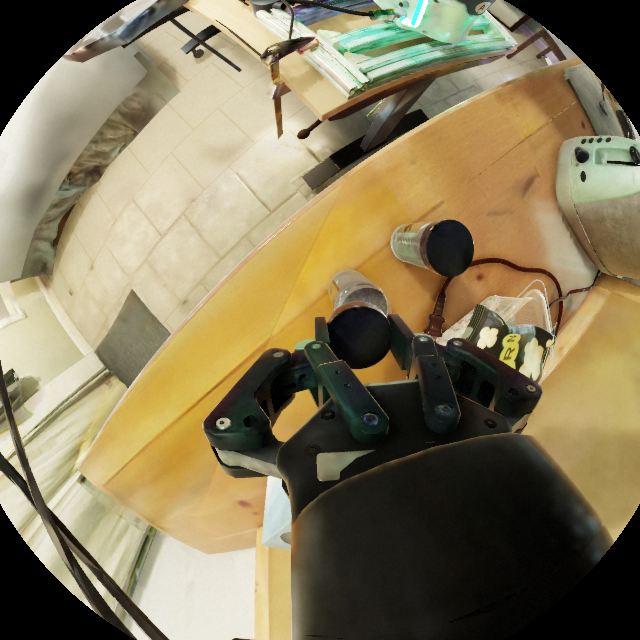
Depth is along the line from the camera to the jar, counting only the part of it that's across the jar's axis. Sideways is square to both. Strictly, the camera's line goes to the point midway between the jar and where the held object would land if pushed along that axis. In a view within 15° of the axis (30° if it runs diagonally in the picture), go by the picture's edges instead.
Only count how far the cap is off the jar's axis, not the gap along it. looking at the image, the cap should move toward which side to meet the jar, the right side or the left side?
the right side
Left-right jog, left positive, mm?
-12.3 mm
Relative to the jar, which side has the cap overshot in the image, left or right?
Left
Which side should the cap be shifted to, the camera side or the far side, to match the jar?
The camera side, 2.4 mm.
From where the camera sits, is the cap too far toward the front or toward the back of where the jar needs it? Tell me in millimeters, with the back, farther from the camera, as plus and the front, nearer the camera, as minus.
+2.4 mm
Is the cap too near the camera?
No
